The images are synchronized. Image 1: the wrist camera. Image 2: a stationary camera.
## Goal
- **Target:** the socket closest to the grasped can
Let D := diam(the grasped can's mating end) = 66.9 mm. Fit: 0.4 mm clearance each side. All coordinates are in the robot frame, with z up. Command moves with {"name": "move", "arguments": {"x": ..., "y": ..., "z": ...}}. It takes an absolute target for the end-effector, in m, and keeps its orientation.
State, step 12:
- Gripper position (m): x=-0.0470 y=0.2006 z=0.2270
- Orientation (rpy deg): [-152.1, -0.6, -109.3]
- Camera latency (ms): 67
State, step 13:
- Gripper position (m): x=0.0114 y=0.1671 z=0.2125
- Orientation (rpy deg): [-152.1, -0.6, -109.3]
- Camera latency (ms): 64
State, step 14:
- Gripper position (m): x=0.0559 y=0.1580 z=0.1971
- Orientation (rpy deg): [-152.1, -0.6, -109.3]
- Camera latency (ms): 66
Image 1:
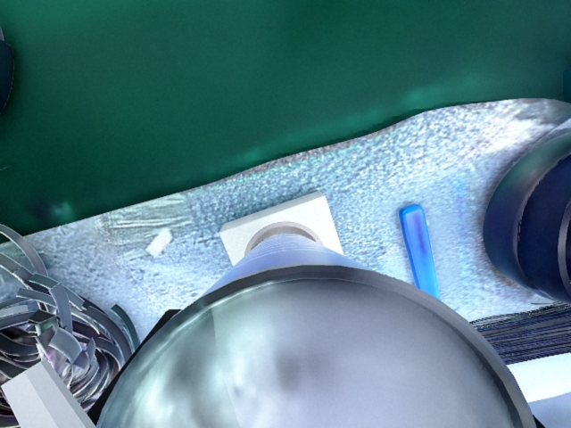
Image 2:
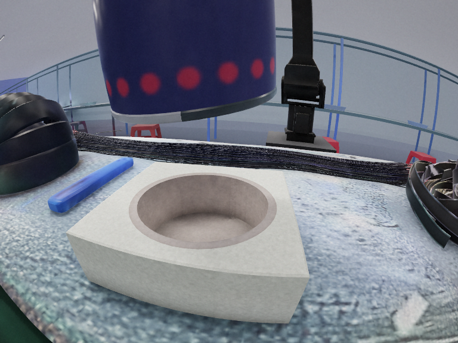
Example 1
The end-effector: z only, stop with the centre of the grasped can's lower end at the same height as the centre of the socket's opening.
{"name": "move", "arguments": {"x": 0.0559, "y": 0.1580, "z": 0.1443}}
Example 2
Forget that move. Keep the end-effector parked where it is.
{"name": "move", "arguments": {"x": 0.0559, "y": 0.1580, "z": 0.1971}}
